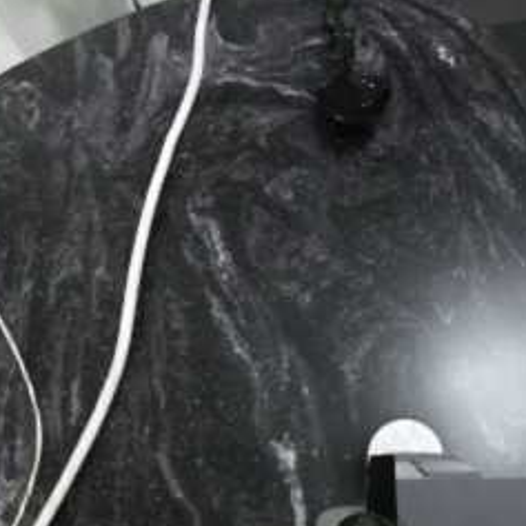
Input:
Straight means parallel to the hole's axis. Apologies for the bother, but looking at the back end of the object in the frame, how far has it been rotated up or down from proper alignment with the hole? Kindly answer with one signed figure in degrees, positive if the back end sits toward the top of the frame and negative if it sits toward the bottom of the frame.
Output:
-12°
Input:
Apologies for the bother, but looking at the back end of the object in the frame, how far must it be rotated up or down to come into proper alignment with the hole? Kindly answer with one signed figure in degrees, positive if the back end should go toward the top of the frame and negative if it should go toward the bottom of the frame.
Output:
+12°
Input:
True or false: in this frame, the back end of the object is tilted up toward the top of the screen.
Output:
False
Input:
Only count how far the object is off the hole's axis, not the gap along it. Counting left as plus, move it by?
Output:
15 mm
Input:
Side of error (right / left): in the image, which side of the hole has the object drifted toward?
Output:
Right
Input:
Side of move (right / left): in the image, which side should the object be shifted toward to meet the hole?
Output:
Left
